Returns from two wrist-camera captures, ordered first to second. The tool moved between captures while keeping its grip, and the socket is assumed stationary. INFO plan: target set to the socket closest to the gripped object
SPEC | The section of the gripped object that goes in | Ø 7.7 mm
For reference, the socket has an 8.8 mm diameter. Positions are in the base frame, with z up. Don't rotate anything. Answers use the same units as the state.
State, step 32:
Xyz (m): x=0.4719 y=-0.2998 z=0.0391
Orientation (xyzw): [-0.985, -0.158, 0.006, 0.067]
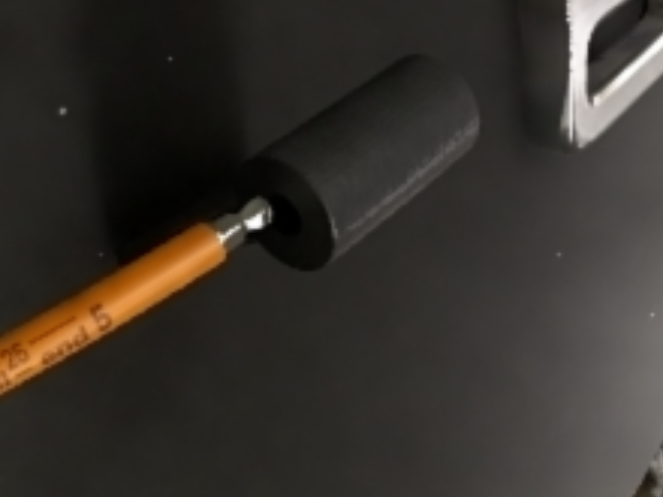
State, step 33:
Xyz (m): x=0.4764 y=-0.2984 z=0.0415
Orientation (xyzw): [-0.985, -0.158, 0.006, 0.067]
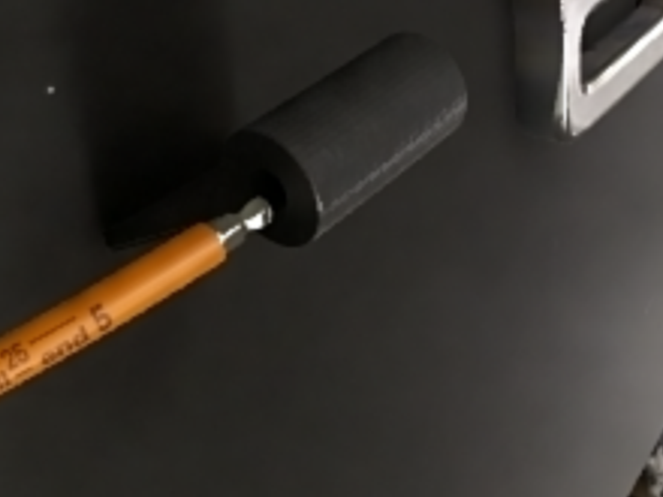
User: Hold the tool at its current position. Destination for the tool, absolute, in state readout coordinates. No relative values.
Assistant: x=0.4764 y=-0.2984 z=0.0415
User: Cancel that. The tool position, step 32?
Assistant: x=0.4719 y=-0.2998 z=0.0391
